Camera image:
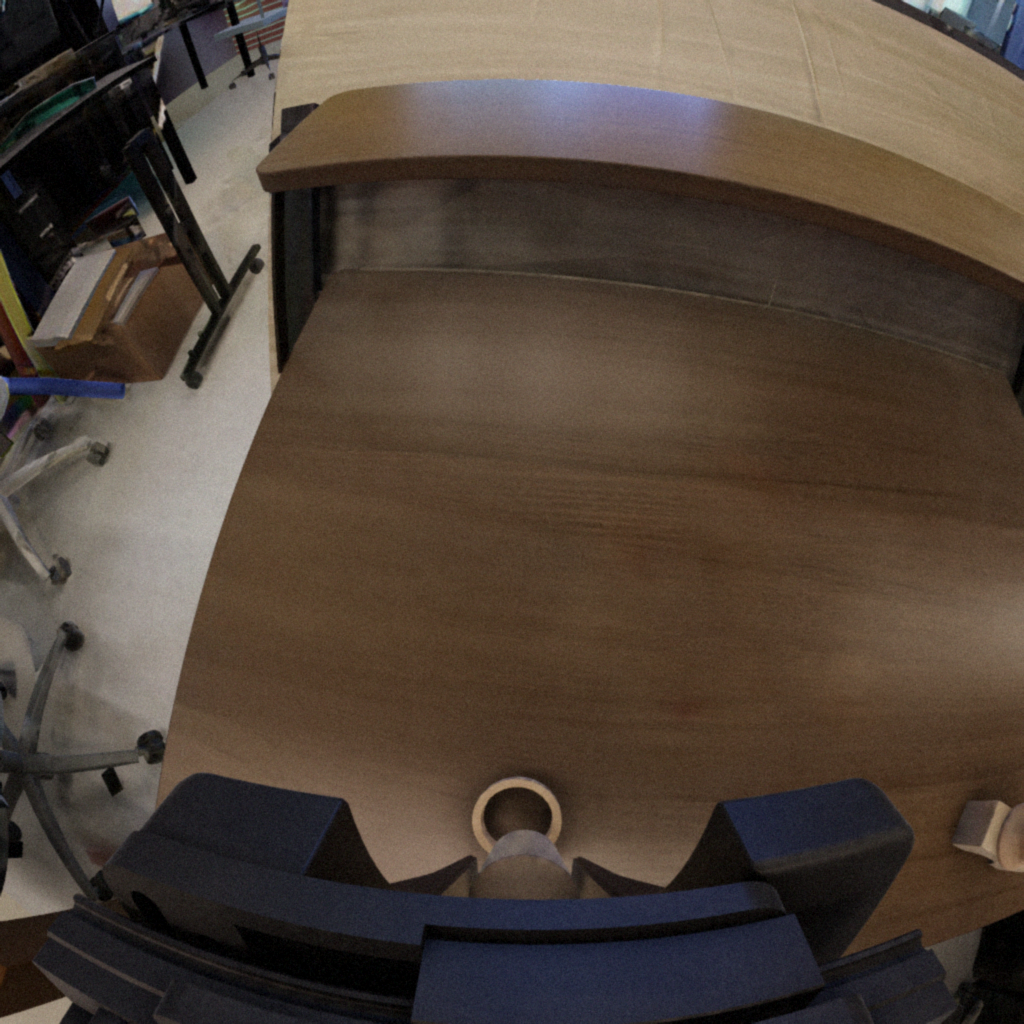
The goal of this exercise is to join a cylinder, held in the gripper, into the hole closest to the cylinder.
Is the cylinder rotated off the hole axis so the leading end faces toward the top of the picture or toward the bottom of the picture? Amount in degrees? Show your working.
Leading end at (524, 862)
50 mm back along its center line: (524, 882)
If it were straight, that would be at (522, 894)
The difference has a component of 12.0 px toward the top of the picture
At about 2.7 px/mm, that's 12.0 / 2.7 = 4.4 mm
Its rear end leans asin(4.4 / 50) = 5° that way, so its leading end points toward the bottom of the picture
=> 5 degrees down
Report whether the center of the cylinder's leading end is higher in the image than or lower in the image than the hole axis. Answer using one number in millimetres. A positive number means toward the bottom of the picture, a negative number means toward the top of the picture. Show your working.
Leading end at (524, 862), hole at (516, 821)
Gap along the axis ≈ 18.4 mm
Pushed straight in, it lands at (524, 853)
Its miss has a component of 32.2 px toward the bottom of the picture
Scale that way ≈ 2.05 px/mm
Offset = 32.2 / 2.05 = 15.7 mm
=> 15.7
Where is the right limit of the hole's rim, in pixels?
(553, 820)
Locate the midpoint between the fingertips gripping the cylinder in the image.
(520, 867)
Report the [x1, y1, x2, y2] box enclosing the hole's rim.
[481, 787, 553, 854]
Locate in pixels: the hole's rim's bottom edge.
(516, 854)
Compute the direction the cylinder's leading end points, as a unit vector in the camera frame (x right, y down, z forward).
[0.02, 0.50, 0.87]
